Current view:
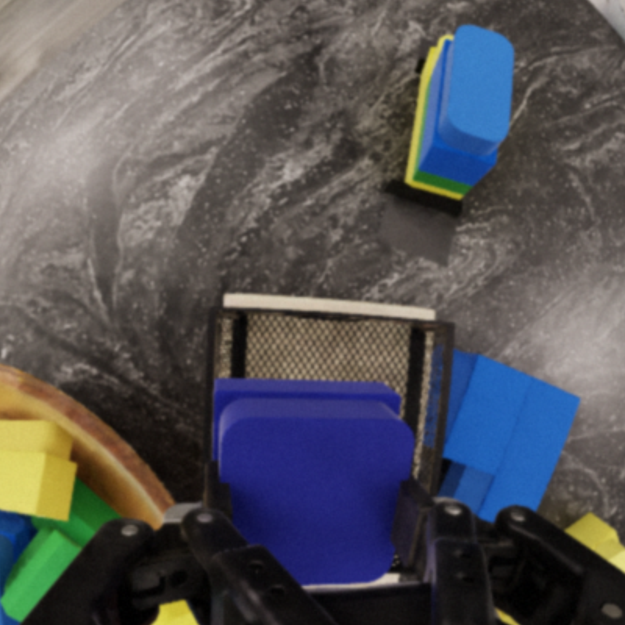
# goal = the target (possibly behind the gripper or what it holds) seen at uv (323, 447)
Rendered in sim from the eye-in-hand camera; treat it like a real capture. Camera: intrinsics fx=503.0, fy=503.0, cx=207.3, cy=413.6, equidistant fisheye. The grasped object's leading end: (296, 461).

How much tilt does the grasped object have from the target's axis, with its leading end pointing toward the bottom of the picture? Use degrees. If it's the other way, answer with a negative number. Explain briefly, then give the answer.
Leading end at (296, 461)
30 mm back along its center line: (310, 497)
If it were straight, that would be at (291, 483)
The difference has a component of 13.4 px toward the bottom of the picture
At about 2.93 px/mm, that's 13.4 / 2.93 = 4.6 mm
Its rear end leans asin(4.6 / 30) = 9° that way, so its leading end points toward the top of the picture
Answer: -9

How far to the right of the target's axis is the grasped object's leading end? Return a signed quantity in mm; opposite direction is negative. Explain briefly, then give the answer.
Leading end at (296, 461), target at (323, 447)
Gap along the axis ≈ 13.8 mm
Pushed straight in, it lands at (297, 452)
Its miss has a component of 25.2 px to the left
Scale that way ≈ 2.45 px/mm
Offset = 25.2 / 2.45 = 10.3 mm
Answer: -10.3

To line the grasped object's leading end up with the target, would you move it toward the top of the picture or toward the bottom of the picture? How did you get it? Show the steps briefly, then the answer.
Leading end at (296, 461), target at (323, 447)
Gap along the axis ≈ 13.8 mm
Pushed straight in, it lands at (297, 452)
Its miss has a component of 6.8 px toward the bottom of the picture
Scale that way ≈ 2.4 px/mm
Offset = 6.8 / 2.4 = 2.8 mm
Answer: up

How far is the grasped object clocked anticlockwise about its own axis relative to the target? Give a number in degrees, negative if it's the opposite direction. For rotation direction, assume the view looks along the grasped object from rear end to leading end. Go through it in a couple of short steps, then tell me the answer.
Across its leading end, its midline runs from (212, 460) to (375, 461)
Matched to the target, that would run from (212, 459) to (375, 461)
So it's rolled about 1° anticlockwise
Answer: 1

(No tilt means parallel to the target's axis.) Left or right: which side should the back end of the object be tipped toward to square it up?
Left

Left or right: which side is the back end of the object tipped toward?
Right

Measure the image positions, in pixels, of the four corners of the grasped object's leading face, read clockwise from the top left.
(214, 377), (385, 381), (364, 531), (211, 532)

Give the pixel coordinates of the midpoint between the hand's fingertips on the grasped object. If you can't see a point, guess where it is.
(302, 480)

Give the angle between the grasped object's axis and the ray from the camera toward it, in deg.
25°

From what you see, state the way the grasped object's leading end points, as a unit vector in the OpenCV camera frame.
[0.01, -0.31, 0.95]

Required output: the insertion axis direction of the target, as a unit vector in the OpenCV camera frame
[0.22, -0.15, 0.96]
